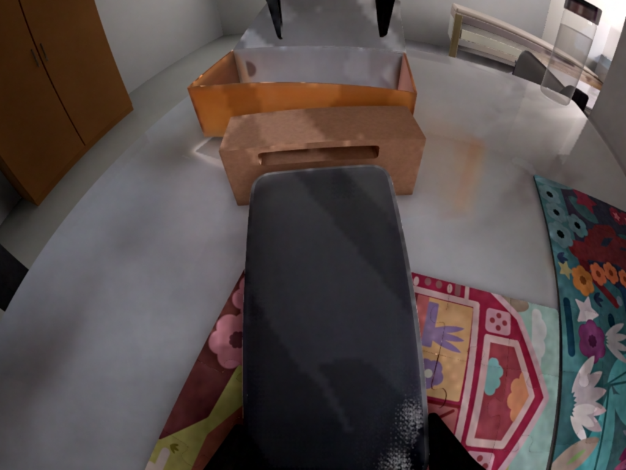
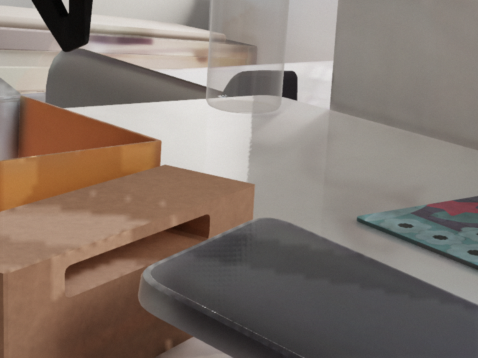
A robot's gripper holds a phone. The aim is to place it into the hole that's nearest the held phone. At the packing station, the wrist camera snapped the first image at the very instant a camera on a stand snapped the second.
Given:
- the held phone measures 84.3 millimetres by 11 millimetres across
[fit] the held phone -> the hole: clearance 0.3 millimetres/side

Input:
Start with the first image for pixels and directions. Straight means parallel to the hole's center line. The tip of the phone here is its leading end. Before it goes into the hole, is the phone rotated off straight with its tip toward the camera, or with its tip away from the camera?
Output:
It's rotated with its tip toward the camera.
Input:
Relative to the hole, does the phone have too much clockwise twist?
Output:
No.
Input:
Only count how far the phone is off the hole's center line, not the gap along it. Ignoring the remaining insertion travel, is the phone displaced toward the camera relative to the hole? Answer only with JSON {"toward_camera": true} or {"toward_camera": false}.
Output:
{"toward_camera": true}
